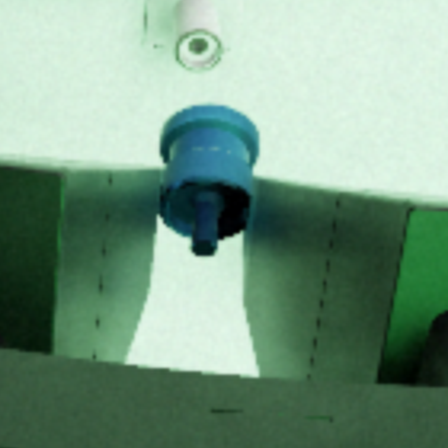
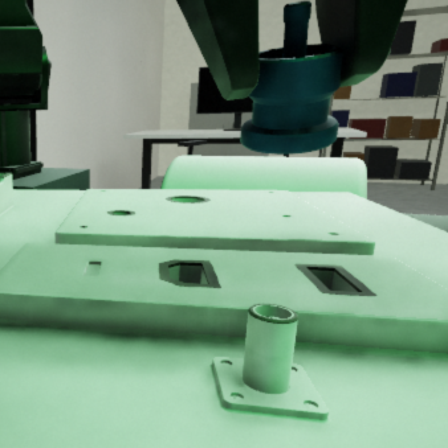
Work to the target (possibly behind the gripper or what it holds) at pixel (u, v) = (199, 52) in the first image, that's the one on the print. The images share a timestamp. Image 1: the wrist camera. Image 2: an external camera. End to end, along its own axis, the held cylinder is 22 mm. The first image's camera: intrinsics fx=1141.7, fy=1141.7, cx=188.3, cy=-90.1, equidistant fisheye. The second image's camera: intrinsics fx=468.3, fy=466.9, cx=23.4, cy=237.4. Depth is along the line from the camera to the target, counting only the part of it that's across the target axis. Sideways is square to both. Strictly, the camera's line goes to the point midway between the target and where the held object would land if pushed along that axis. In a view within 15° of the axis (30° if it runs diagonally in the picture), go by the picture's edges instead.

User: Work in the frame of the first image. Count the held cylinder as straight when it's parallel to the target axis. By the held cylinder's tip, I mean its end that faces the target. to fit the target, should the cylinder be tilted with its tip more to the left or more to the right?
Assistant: left

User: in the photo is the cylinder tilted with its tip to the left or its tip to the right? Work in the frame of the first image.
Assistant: right

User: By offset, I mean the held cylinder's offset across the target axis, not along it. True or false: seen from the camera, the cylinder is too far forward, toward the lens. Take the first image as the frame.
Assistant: True

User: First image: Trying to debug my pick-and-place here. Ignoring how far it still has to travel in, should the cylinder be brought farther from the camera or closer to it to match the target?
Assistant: Farther

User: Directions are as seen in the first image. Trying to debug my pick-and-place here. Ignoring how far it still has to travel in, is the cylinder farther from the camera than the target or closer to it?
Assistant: Closer

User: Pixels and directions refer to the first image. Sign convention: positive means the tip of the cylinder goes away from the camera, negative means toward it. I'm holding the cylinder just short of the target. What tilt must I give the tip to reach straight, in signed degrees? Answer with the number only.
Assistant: 12
